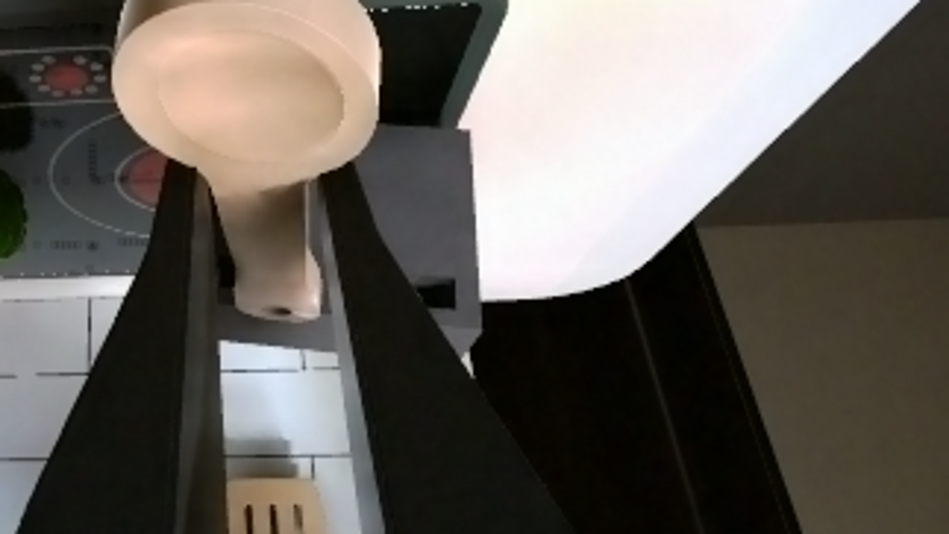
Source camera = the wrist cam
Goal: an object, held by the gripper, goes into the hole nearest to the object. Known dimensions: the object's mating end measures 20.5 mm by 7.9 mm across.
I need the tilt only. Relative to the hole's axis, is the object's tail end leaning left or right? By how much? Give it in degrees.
Left, 3.8°
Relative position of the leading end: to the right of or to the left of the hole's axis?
Right
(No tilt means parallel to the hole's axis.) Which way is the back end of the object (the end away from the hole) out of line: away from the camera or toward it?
Toward it
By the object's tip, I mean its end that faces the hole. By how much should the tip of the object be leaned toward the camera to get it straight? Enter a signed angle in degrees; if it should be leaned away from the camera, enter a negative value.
5.7°
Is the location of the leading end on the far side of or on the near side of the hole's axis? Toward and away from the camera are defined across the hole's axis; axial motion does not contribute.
Near side
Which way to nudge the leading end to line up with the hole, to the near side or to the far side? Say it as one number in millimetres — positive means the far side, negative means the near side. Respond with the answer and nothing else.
11.4
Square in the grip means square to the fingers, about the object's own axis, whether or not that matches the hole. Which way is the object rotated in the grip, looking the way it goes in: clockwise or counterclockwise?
clockwise
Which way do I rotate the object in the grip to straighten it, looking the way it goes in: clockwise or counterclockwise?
counterclockwise
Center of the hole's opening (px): (256, 274)
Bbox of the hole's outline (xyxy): [215, 255, 296, 294]
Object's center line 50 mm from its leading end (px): (272, 245)
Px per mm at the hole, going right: 3.7
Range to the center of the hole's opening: 25.3 cm
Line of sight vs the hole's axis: 21.2°
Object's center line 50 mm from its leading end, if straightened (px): (290, 225)
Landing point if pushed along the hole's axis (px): (278, 317)
